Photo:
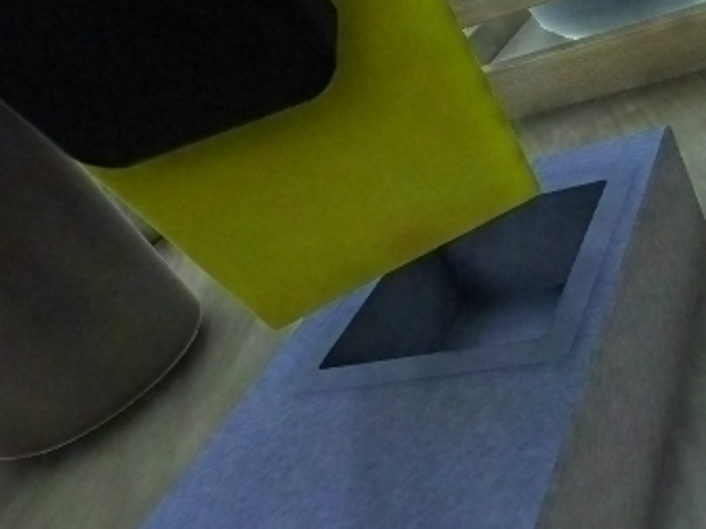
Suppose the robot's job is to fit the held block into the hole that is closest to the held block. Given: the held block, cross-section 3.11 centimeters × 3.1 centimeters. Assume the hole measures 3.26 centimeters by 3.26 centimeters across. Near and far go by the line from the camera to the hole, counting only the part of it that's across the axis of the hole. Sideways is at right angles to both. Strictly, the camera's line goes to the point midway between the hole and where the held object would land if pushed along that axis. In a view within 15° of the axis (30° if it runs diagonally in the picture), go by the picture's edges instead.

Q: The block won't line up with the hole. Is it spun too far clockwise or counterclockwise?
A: It's spun 31.0° too far counterclockwise.
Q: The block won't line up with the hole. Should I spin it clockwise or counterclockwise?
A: Spin it 31.0° clockwise.
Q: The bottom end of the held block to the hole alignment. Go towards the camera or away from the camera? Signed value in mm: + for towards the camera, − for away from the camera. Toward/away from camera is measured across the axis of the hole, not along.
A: -3.9
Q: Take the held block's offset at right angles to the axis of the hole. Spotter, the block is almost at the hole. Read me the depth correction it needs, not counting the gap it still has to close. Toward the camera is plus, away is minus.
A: -3.9 mm
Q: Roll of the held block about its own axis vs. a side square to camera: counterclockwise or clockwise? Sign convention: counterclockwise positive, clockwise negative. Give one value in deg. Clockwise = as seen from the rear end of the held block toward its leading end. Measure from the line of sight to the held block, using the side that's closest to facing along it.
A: -10.8
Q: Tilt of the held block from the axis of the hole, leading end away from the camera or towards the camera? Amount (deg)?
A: 19.0° away
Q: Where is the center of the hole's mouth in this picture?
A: [470, 268]
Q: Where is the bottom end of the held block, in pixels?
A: [378, 172]
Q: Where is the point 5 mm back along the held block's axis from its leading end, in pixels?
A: [356, 141]
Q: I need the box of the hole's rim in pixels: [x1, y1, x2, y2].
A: [315, 178, 608, 370]
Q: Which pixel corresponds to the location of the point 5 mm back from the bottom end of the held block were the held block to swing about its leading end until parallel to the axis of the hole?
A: [355, 134]
